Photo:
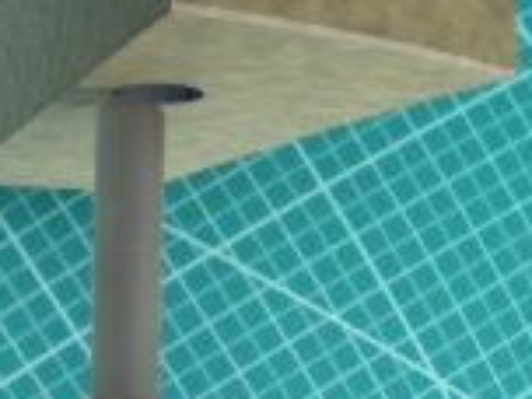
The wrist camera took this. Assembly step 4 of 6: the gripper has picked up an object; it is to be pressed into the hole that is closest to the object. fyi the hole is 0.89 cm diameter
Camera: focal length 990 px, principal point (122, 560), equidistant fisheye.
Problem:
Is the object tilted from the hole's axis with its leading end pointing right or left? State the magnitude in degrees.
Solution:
0°

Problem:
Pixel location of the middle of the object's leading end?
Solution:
(130, 103)

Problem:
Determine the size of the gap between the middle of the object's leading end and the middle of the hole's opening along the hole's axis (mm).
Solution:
1 mm

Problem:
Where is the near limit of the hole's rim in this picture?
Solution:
(158, 82)

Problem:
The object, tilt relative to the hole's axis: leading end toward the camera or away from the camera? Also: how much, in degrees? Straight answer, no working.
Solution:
toward, 3°

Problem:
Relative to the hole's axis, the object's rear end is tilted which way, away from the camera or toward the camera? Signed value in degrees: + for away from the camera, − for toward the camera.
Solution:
+3

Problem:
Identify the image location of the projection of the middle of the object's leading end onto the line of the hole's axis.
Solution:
(157, 108)

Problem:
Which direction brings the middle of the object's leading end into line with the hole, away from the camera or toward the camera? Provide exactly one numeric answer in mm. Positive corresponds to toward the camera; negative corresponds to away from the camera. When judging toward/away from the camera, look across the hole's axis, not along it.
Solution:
-2

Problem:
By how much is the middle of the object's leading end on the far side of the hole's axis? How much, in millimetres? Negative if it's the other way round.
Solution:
-2

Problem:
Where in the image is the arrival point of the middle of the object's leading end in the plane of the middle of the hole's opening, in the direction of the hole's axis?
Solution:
(130, 88)

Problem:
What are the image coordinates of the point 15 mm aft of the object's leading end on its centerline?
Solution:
(127, 257)

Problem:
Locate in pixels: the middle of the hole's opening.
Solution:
(157, 94)
